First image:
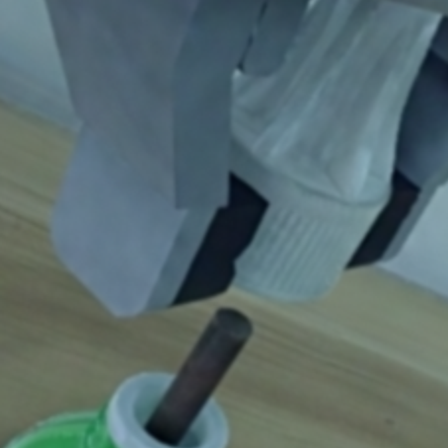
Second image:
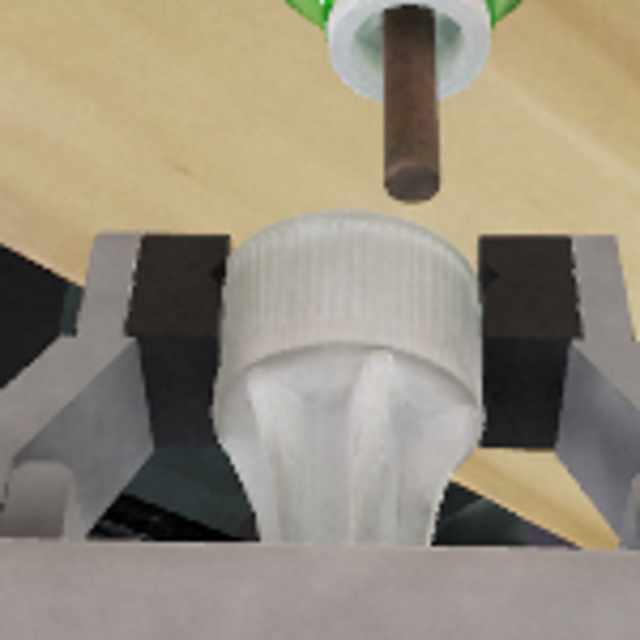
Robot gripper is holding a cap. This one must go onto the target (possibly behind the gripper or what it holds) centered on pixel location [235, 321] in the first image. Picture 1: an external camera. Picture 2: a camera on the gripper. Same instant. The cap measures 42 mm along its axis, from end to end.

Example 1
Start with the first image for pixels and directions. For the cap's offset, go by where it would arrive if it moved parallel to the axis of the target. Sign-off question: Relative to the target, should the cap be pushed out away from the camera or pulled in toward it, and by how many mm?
Out away from the camera, 5.5 mm
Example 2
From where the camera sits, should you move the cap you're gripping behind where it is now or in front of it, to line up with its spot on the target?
Behind
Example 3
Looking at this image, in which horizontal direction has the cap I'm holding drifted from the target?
To the left.
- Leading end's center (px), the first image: x=247, y=234
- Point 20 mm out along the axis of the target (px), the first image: x=294, y=229
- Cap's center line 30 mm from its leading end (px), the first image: x=352, y=59
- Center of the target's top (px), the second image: x=412, y=186
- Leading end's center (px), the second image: x=348, y=295
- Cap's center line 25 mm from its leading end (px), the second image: x=345, y=492
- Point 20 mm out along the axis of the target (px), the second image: x=416, y=320
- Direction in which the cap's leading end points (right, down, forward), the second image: [0.04, -0.75, 0.67]
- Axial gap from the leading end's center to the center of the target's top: 18.0 mm
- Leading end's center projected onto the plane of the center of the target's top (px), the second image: x=349, y=175
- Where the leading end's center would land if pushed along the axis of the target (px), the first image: x=195, y=320
